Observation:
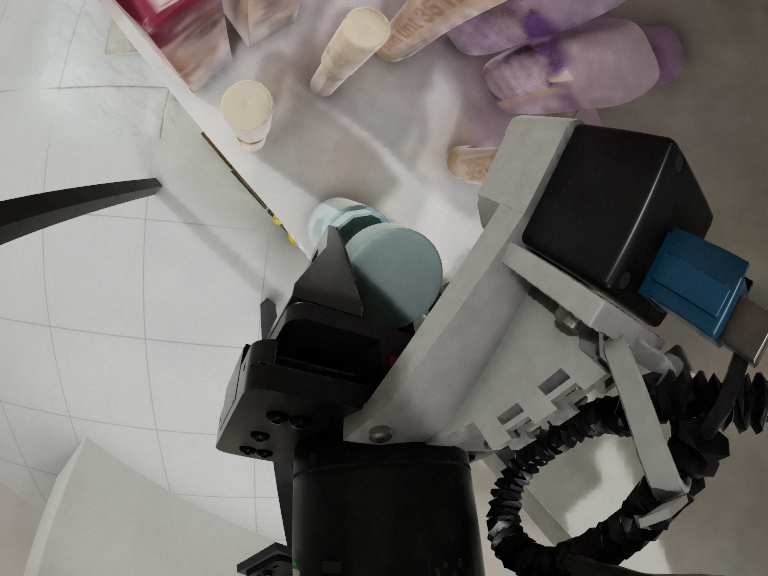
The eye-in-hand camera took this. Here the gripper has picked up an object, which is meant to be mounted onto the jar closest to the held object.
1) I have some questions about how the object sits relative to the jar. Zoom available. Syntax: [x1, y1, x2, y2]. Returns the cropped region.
[310, 160, 460, 310]
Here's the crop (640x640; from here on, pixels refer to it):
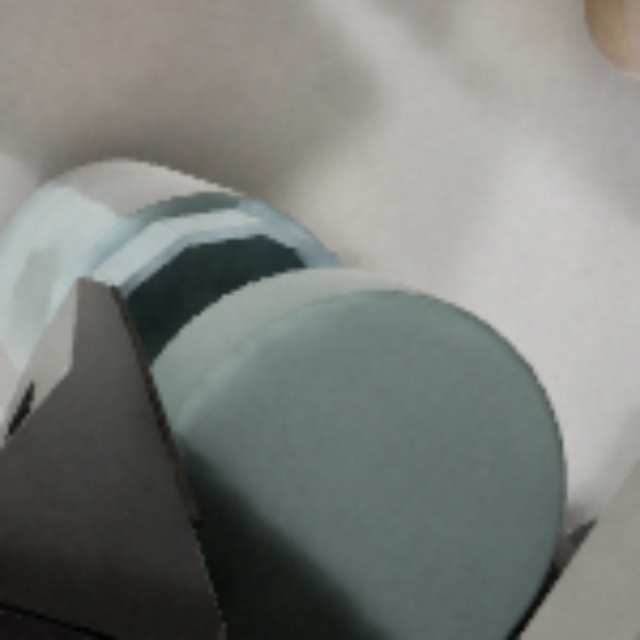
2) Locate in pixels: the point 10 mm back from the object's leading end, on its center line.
(348, 499)
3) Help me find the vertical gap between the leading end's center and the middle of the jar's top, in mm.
23.2 mm
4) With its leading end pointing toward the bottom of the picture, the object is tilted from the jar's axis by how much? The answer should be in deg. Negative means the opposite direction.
0
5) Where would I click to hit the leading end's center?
(314, 470)
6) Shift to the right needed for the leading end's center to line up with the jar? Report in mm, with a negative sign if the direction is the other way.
-0.8
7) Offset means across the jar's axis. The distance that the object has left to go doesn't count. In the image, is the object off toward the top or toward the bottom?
Bottom
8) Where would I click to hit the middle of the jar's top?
(239, 378)
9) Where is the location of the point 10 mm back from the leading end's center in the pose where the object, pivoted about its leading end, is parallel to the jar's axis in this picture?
(349, 499)
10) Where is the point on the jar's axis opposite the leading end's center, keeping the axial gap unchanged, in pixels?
(306, 428)
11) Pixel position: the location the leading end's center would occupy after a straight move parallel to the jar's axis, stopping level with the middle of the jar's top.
(246, 415)
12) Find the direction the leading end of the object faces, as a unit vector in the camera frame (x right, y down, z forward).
[-0.33, -0.32, 0.89]
